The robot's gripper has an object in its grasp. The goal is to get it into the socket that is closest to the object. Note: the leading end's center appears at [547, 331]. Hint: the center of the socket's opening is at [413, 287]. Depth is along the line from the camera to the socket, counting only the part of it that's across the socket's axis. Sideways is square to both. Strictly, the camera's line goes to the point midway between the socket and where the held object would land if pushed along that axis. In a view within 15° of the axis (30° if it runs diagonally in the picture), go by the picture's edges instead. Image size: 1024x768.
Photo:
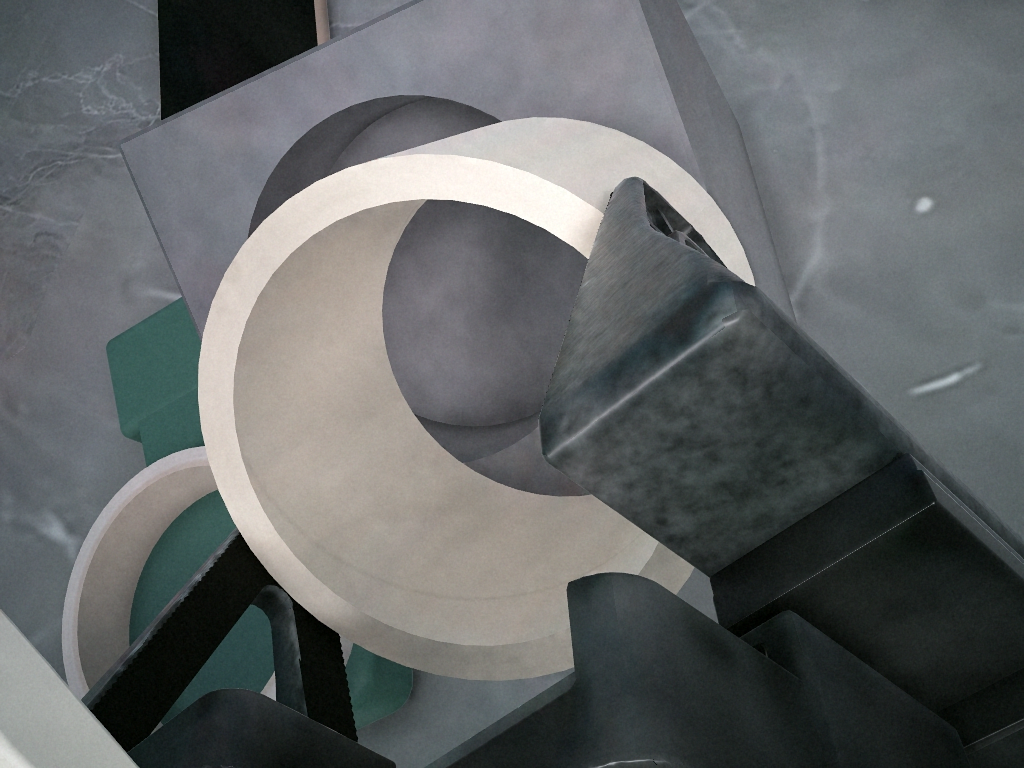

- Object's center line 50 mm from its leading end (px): [463, 416]
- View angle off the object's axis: 21°
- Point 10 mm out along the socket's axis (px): [397, 294]
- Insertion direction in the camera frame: [0.27, -0.23, 0.93]
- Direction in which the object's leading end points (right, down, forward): [0.28, -0.30, 0.91]
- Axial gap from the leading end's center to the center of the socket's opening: 29 mm
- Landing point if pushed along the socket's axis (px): [579, 305]
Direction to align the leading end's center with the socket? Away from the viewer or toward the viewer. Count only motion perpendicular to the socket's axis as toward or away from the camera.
Away
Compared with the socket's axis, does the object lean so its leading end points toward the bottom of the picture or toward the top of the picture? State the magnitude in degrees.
Up, 3°
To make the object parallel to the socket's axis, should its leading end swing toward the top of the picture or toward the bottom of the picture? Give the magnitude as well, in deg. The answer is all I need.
Down, 3°
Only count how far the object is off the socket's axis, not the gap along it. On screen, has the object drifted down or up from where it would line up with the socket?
Down
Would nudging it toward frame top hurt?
No
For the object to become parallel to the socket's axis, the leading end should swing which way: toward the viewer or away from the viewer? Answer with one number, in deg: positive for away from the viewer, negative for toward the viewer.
3
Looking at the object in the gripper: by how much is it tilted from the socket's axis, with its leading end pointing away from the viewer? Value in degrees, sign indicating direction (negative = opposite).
-3
